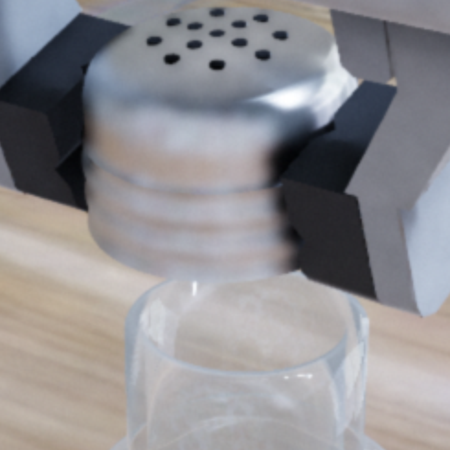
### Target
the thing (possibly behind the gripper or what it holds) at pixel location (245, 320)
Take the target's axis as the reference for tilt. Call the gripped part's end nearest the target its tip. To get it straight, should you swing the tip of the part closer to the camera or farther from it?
closer
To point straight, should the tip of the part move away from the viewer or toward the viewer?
toward
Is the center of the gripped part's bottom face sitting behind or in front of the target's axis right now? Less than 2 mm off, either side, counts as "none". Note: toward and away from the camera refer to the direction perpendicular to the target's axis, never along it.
In front
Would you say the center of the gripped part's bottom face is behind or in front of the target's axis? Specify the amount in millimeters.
3 mm in front
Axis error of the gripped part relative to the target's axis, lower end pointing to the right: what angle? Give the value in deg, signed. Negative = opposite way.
+2.2
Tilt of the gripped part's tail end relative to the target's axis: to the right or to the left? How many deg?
2.2° left
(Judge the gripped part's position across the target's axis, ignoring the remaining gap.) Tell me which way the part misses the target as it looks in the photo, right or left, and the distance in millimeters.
Left, 2 millimeters
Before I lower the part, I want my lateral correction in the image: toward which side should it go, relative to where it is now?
The right.
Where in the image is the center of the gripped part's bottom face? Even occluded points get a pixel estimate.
x=226, y=209
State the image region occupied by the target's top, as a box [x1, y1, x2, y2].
[124, 265, 368, 383]
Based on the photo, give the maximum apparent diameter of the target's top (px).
243
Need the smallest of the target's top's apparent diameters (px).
117
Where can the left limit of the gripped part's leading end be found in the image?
x=87, y=214
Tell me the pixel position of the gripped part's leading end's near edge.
x=226, y=282
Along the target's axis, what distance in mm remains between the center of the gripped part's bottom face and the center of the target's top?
17 mm
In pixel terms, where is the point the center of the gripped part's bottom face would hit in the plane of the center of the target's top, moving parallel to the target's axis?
x=227, y=333
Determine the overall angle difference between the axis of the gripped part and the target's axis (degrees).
4.8
